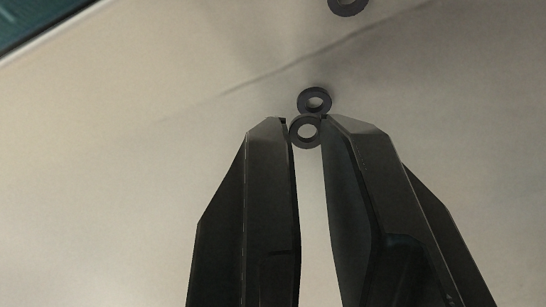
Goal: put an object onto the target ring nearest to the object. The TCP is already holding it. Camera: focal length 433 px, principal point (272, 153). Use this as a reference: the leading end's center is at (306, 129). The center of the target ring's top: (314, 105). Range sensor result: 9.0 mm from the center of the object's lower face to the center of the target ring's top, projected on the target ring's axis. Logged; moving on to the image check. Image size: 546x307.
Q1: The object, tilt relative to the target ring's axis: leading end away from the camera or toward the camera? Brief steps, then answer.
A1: If it were straight, the object would be seen about 42° from end-on
It's seen about 28° from end-on
Its rear end leans 42 - 28 = 14° toward the camera, so its leading end points away from the camera
So: Away
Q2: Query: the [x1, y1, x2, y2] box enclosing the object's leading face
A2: [288, 112, 325, 145]
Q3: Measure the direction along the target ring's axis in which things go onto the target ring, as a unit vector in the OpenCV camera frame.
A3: [-0.04, -0.70, 0.71]
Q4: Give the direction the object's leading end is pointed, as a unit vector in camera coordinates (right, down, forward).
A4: [-0.02, -0.51, 0.86]
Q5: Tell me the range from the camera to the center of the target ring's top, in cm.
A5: 11.7 cm
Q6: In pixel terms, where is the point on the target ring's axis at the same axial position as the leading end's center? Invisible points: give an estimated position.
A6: (318, 127)
